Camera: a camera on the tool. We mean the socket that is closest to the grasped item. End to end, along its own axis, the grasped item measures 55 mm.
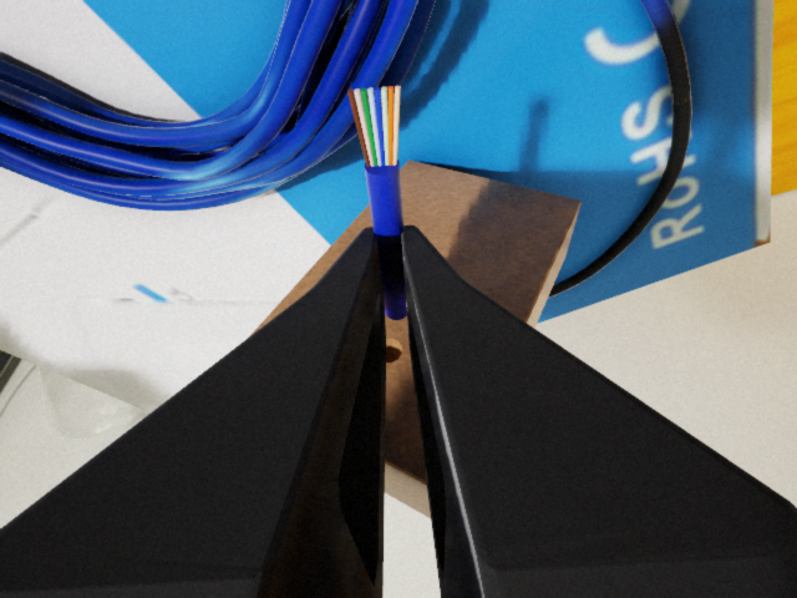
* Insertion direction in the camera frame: [0.08, 0.65, 0.76]
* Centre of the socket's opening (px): (387, 350)
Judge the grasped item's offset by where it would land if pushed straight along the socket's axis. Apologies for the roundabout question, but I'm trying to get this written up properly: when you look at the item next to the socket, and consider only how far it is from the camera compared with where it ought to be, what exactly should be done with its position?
Move it closer to the camera
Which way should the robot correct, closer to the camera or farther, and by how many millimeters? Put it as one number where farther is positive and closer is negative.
-2 mm
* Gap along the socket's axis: 14 mm
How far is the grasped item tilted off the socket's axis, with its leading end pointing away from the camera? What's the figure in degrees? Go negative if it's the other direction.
3
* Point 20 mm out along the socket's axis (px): (378, 302)
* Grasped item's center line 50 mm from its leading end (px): (377, 120)
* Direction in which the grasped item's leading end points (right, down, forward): [0.06, 0.61, 0.79]
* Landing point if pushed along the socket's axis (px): (401, 343)
